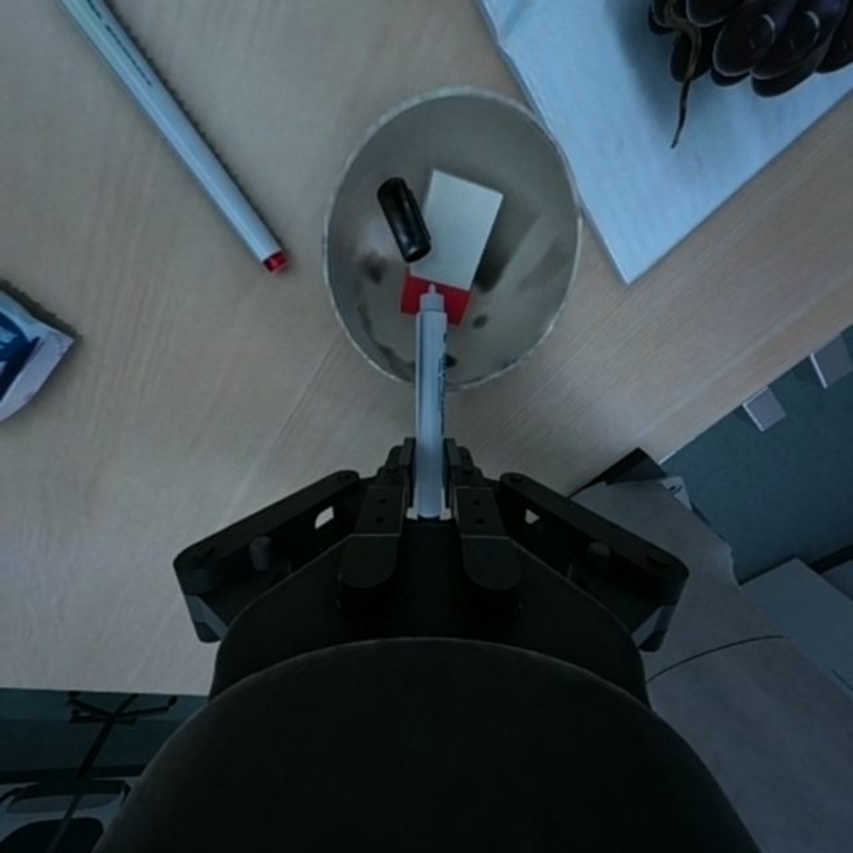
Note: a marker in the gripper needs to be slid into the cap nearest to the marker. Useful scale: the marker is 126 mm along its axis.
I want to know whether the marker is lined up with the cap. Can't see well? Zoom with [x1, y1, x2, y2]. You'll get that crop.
[360, 220, 530, 390]
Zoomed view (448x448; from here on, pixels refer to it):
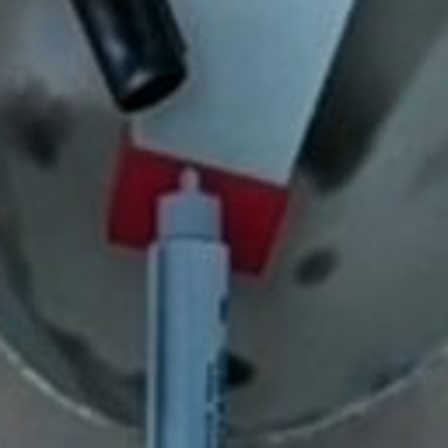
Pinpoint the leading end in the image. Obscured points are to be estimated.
(189, 169)
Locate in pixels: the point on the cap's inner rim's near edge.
(149, 81)
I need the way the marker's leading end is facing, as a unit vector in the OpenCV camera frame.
[0.01, -0.98, -0.22]
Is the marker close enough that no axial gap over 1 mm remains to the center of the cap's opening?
no
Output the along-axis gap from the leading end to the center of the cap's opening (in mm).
15.9
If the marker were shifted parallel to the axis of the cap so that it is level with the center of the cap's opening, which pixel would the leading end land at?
(153, 82)
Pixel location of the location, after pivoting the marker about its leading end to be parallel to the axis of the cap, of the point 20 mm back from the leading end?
(233, 273)
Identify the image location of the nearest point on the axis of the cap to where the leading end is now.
(189, 176)
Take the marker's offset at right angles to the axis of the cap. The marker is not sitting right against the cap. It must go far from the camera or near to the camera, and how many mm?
Far from the camera, by 4.9 mm.
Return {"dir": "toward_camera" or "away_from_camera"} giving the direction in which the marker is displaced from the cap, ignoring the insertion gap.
{"dir": "toward_camera"}
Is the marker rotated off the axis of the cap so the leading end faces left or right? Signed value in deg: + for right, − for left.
25
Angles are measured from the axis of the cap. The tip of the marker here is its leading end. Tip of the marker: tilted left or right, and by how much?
Right by 25°
